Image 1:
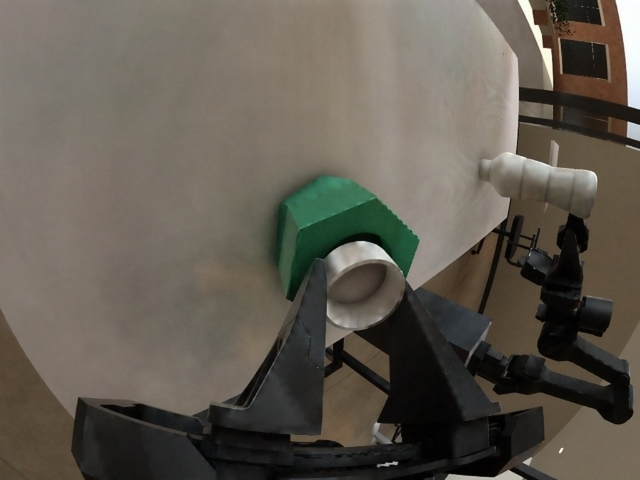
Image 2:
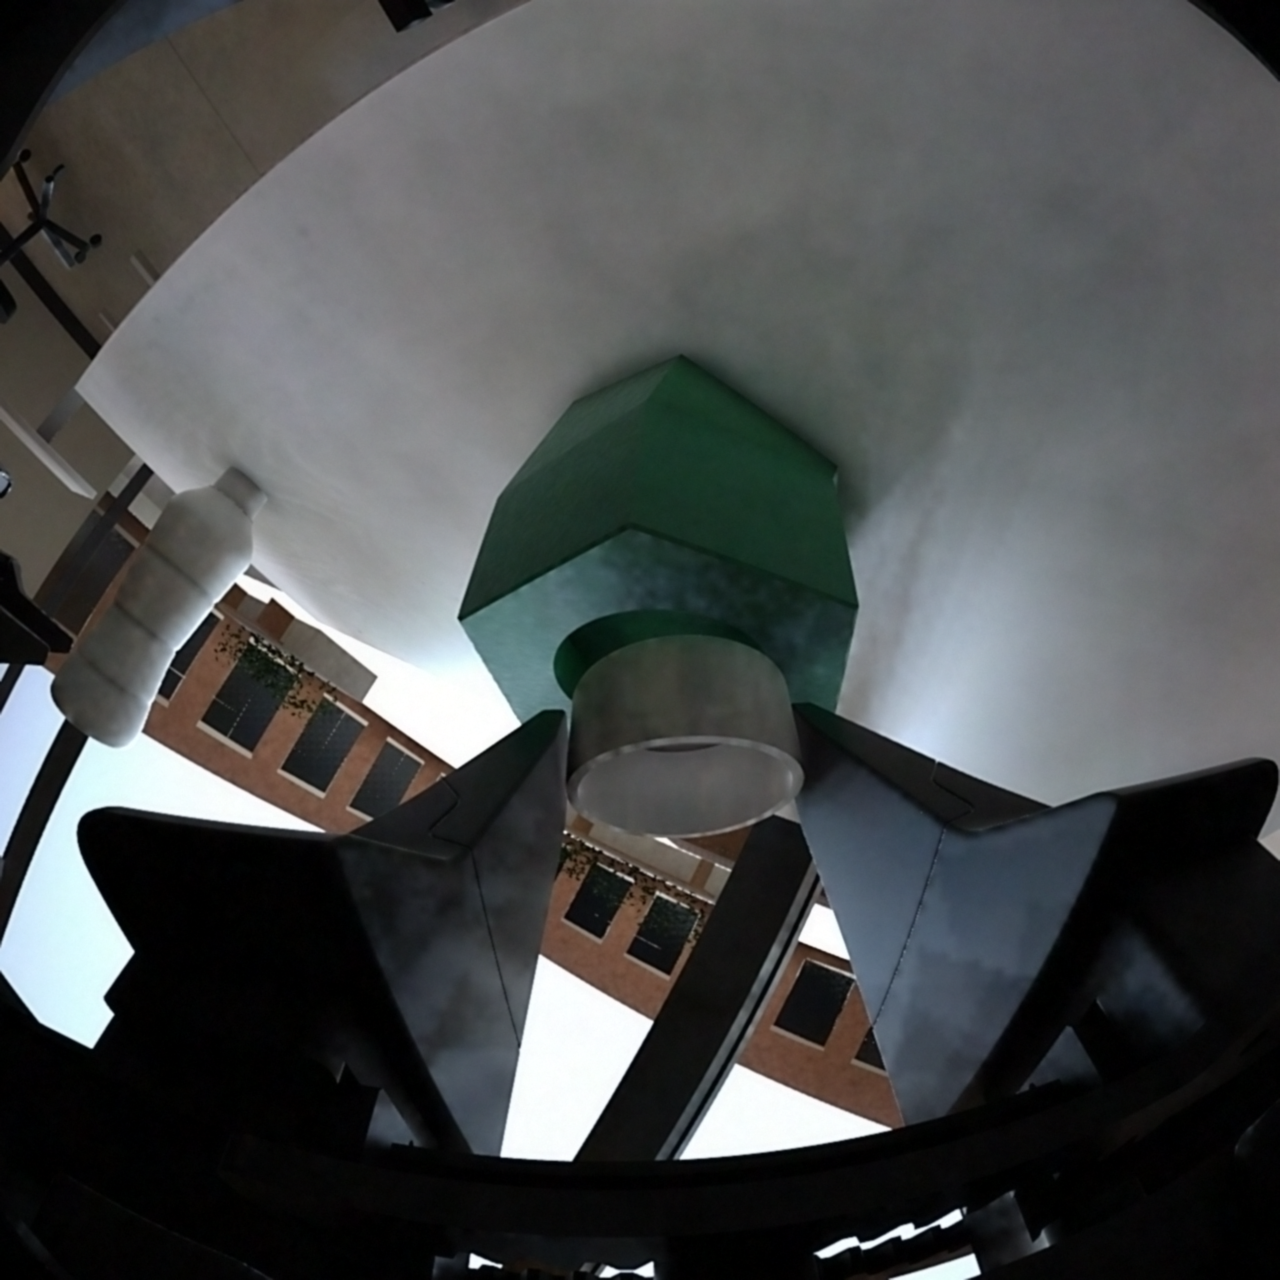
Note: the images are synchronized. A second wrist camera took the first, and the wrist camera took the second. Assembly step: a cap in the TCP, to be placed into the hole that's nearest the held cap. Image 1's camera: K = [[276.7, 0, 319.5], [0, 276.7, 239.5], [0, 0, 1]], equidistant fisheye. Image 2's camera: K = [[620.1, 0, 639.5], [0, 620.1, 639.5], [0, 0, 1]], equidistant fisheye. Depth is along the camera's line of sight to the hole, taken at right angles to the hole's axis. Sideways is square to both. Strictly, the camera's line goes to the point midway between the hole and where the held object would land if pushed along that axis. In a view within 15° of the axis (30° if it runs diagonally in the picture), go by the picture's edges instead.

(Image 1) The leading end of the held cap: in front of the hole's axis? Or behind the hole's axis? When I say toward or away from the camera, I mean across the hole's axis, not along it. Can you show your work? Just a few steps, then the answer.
Image 1: leading end at [352, 274], hole at [356, 269]
Image 2: leading end at [680, 696], hole at [662, 680]
Let g be the gap along the axis, d the offset away from image 1's camera, and s the offset to the right in image 1
s ≈ -3.0 mm
In image 1 it looks 0.9 mm out along the axis: 0.62 g + 0.78 d + 0.01 s = 0.9
In image 2 it looks 2.6 mm out along the axis: 0.84 g - 0.33 d + 0.43 s = 2.6
Solving: g = 3.9 mm, d = -1.9 mm
Answer: In front

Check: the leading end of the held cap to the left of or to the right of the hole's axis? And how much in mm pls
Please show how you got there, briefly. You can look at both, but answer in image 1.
Leading end at [352, 274], hole at [356, 269]
Gap along the axis ≈ 3.9 mm
Pushed straight in, it lands at [350, 270]
Its miss has a component of 5.9 px to the left
Scale that way ≈ 1.99 px/mm
Offset = 5.9 / 1.99 = 3.0 mm
Answer: 3.0 mm left

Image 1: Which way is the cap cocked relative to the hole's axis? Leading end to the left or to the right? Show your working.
Leading end at [352, 274]
10 mm back along its center line: [358, 285]
If it were straight, that would be at [360, 285]
The difference has a component of 1.8 px to the left
At about 2.17 px/mm, that's 1.8 / 2.17 = 0.8 mm
Its back end leans asin(0.8 / 10) = 5° that way, so its leading end points to the right
Answer: Right

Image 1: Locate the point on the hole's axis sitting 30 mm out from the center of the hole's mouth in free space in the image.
[381, 305]

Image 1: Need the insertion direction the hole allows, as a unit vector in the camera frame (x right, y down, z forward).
[-0.25, -0.42, 0.87]

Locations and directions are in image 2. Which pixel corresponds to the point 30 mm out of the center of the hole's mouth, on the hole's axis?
[651, 837]

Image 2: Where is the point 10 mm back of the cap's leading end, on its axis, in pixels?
[683, 745]

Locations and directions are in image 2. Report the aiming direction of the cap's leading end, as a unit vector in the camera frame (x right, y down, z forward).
[-0.01, -0.78, 0.62]

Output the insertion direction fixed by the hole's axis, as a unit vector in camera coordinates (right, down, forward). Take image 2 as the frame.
[0.08, -0.80, 0.59]

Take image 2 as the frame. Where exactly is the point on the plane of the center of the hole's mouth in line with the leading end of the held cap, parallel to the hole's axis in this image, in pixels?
[681, 678]

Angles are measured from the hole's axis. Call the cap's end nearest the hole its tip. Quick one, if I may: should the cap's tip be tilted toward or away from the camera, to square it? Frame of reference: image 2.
Toward

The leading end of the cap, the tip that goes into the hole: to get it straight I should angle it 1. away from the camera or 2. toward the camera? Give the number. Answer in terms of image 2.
2
